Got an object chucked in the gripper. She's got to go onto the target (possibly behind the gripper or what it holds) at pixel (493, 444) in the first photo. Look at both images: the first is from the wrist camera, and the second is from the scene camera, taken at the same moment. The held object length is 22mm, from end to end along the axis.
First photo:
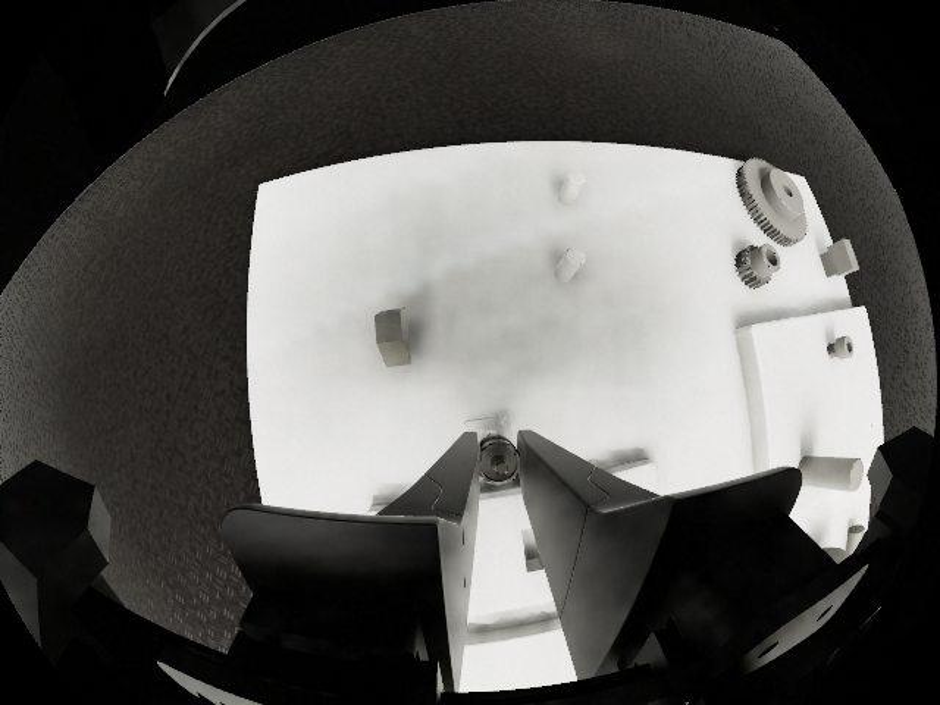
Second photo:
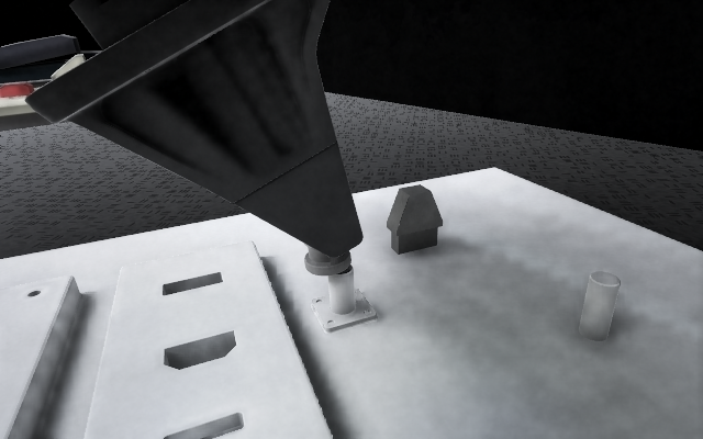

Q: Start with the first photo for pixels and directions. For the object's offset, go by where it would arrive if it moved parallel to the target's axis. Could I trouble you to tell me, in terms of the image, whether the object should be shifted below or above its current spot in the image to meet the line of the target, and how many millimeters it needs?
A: Above, 4 mm
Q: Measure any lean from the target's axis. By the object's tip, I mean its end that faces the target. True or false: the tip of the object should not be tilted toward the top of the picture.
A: True
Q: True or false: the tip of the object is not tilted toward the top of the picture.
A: False
